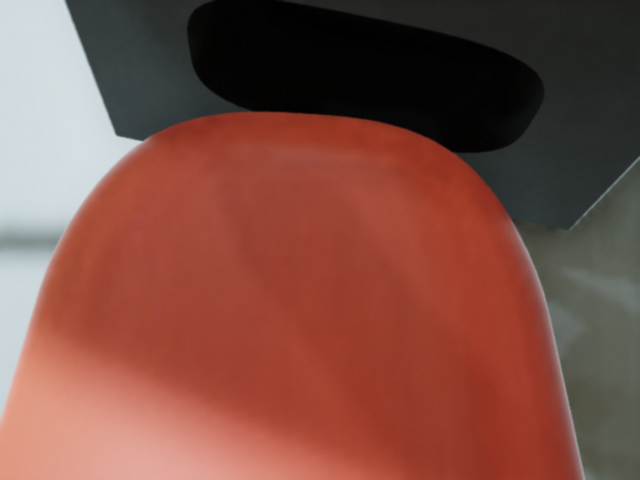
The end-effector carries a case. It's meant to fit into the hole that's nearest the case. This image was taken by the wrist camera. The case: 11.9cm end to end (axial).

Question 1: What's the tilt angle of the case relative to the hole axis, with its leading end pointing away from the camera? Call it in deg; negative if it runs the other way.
0

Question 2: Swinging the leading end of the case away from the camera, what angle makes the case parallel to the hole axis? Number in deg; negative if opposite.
0

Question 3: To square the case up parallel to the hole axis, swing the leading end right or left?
right

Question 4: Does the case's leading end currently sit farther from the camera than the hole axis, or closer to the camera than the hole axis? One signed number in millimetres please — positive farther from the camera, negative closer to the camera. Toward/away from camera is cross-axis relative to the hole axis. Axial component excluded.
-8

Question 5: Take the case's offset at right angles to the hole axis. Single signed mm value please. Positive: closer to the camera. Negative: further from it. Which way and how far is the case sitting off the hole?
8

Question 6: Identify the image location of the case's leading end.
(303, 139)

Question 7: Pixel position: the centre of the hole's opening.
(360, 84)

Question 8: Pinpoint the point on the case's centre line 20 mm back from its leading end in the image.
(294, 371)

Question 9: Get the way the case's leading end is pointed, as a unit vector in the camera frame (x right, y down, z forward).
[0.02, -0.91, 0.42]

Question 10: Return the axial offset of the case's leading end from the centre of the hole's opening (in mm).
14 mm

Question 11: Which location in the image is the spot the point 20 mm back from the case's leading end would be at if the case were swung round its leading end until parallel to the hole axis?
(246, 364)
